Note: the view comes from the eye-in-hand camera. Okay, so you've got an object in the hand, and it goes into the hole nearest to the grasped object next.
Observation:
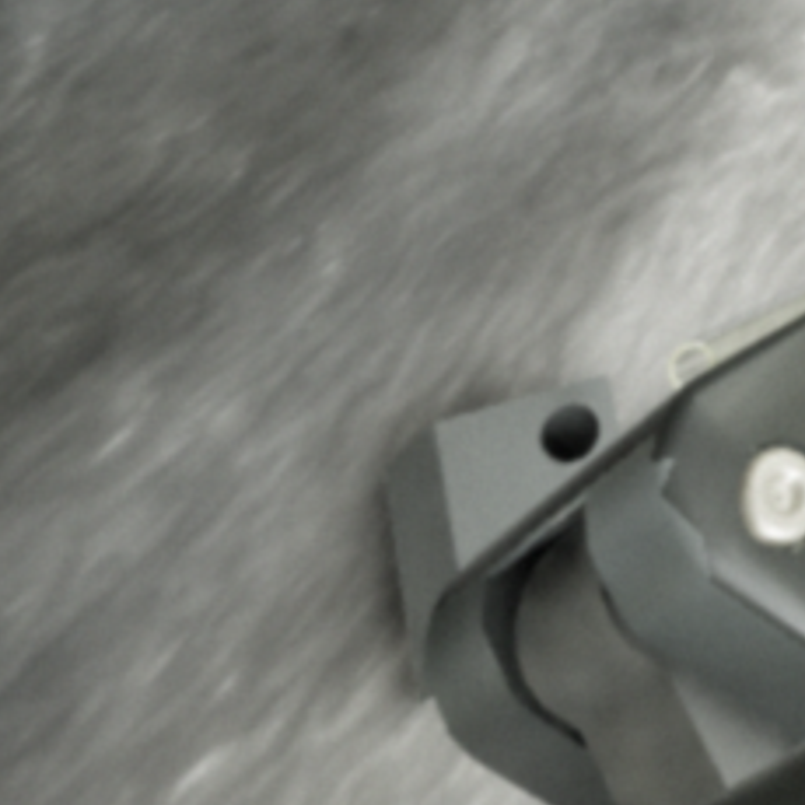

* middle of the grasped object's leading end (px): (691, 367)
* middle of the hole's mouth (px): (570, 432)
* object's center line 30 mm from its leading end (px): (759, 334)
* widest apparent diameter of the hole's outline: 62 px
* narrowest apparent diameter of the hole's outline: 55 px
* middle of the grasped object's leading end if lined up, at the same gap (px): (642, 368)
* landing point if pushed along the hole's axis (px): (618, 429)

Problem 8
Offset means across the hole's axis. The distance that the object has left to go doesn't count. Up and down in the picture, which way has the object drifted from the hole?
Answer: Up

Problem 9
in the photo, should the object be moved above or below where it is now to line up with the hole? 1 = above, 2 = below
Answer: 2

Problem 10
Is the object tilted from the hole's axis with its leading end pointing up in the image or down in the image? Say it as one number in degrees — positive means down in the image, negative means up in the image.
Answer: -9

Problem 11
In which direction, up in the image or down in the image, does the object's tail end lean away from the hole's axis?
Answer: down

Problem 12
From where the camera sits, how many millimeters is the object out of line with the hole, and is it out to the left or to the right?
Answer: 9.2 mm, to the right

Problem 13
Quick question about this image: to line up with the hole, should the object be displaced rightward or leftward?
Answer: It should be displaced leftward.
